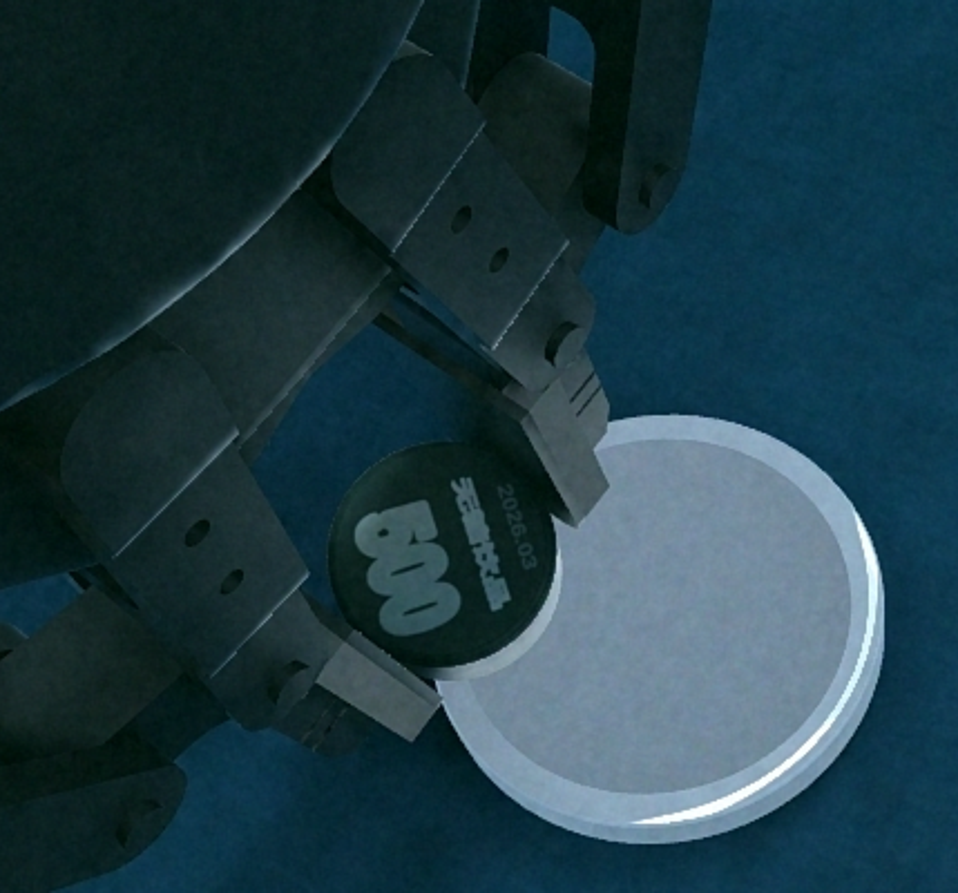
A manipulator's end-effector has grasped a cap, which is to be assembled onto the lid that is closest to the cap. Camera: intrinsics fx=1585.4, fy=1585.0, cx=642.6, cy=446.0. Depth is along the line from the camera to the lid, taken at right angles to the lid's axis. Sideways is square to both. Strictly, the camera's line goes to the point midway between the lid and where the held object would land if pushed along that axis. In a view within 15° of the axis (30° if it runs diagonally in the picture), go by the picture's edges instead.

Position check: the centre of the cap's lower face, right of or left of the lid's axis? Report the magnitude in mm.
left, 22.5 mm
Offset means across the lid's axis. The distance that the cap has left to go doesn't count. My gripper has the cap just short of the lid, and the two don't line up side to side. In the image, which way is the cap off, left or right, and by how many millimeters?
Left, 22.5 mm
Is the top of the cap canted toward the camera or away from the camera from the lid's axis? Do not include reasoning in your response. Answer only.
toward
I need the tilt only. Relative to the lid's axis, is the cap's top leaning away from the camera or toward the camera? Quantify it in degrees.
toward, 20°
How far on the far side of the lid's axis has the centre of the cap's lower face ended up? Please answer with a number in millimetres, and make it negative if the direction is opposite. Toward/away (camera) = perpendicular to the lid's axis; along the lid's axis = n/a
11.8
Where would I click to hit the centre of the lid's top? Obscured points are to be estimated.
(652, 603)
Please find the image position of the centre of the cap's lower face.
(454, 573)
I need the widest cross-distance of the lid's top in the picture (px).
460 px
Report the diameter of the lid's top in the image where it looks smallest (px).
408 px
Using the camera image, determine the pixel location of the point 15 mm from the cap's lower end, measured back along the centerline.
(441, 551)
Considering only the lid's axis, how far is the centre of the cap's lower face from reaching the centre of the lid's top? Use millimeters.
5.9 mm
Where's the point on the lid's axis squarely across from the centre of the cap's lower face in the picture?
(646, 582)
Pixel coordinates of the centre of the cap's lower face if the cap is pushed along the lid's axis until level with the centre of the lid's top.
(464, 594)
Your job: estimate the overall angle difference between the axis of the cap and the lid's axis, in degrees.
20°
